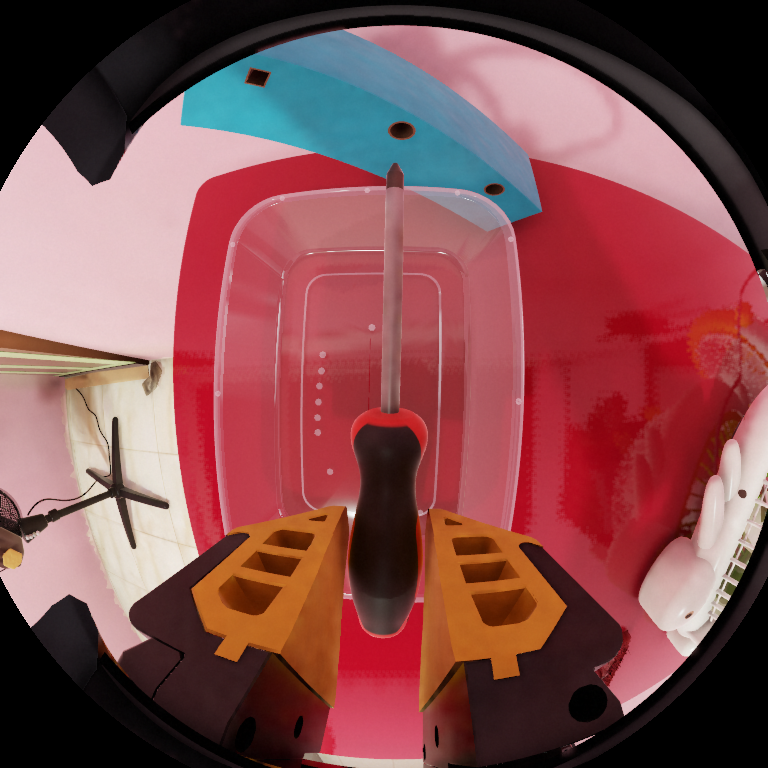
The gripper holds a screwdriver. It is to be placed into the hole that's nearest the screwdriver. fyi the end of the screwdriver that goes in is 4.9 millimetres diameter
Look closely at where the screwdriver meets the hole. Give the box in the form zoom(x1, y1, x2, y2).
zoom(280, 40, 510, 270)
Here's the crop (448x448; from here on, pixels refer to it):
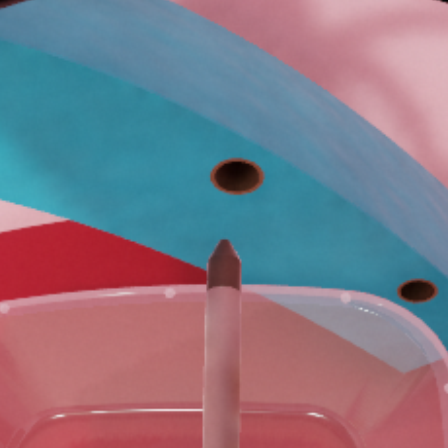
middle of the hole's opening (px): (237, 177)
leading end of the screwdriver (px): (224, 240)
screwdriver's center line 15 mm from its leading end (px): (222, 330)
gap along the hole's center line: 22.8 mm
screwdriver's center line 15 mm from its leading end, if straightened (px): (223, 320)
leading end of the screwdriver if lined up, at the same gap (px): (237, 268)
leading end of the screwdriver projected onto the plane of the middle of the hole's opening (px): (225, 149)
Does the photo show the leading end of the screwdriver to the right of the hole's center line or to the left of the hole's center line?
left
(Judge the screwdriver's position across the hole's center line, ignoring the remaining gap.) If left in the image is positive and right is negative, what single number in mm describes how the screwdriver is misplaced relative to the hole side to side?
+1.9 mm
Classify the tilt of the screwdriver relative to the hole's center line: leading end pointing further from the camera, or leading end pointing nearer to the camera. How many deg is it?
10.3 deg nearer
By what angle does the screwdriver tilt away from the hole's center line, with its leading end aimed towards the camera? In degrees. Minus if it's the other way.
10.3
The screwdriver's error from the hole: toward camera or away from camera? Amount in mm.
Toward camera, 6.6 mm.
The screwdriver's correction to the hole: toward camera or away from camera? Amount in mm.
Away from camera, 6.6 mm.
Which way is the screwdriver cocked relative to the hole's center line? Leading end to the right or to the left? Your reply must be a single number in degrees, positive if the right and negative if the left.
0.4
